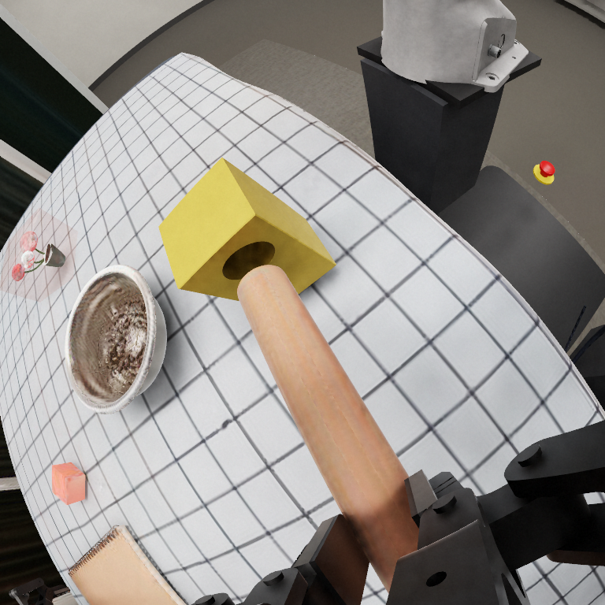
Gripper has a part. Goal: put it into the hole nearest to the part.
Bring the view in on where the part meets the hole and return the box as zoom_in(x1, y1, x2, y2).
zoom_in(80, 180, 370, 470)
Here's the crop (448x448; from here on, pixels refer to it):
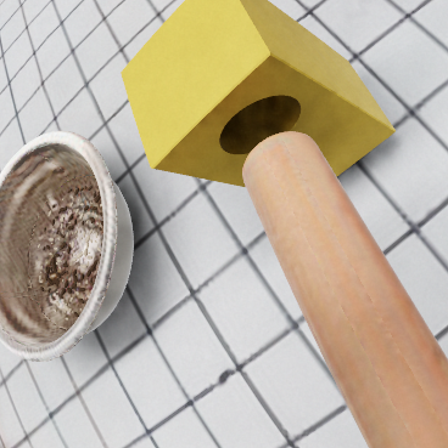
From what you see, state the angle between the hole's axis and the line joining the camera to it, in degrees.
58 degrees
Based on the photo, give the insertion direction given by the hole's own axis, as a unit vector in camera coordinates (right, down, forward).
[-0.47, -0.81, 0.35]
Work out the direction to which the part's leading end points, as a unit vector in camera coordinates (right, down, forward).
[-0.42, -0.70, 0.58]
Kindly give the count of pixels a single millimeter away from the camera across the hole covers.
1.5
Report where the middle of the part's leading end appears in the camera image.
[277, 158]
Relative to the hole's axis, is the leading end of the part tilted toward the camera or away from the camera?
Away
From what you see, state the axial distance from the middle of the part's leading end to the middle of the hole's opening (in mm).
18.2 mm
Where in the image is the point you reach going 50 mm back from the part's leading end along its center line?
[340, 279]
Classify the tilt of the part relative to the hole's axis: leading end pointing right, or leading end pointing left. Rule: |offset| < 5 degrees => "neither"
neither
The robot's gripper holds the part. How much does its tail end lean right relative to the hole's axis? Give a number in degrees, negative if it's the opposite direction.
0
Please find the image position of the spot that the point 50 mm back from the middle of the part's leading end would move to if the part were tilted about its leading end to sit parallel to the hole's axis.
[347, 291]
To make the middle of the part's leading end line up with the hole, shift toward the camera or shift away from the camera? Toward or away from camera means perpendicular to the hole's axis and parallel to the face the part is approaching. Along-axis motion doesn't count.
Away
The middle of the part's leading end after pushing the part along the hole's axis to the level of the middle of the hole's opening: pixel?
[256, 117]
